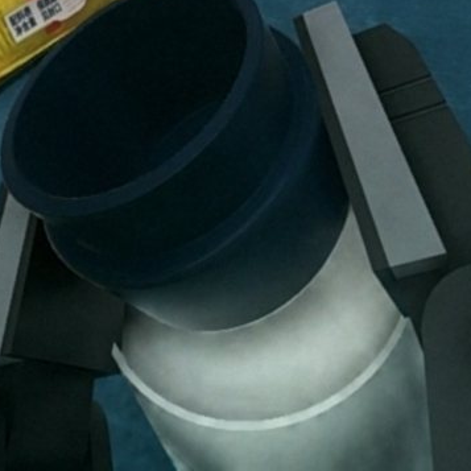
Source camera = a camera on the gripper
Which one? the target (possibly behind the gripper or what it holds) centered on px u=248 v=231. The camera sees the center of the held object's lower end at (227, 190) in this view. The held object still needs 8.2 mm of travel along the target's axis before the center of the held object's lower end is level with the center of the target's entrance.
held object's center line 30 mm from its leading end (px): (128, 77)
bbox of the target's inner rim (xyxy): [103, 122, 412, 423]
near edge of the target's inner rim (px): (309, 410)
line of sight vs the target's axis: 34°
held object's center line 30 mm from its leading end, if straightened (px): (177, 43)
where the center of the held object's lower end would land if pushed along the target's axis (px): (237, 220)
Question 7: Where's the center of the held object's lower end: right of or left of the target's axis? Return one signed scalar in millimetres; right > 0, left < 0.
-1.0
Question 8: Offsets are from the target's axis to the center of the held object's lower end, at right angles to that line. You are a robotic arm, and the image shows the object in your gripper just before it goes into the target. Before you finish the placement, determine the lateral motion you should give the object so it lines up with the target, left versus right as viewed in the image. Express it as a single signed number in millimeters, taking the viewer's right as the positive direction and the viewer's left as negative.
+1.0 mm
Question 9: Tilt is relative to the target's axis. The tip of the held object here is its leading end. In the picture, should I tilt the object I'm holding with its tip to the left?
Yes
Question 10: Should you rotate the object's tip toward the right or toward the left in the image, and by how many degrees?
Toward the left, 13°
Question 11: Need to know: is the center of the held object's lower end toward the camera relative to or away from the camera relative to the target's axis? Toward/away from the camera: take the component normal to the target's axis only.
away
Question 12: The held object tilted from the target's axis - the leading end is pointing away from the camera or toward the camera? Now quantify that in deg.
away, 5°
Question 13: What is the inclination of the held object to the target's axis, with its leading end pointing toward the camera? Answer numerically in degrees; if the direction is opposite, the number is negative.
-5
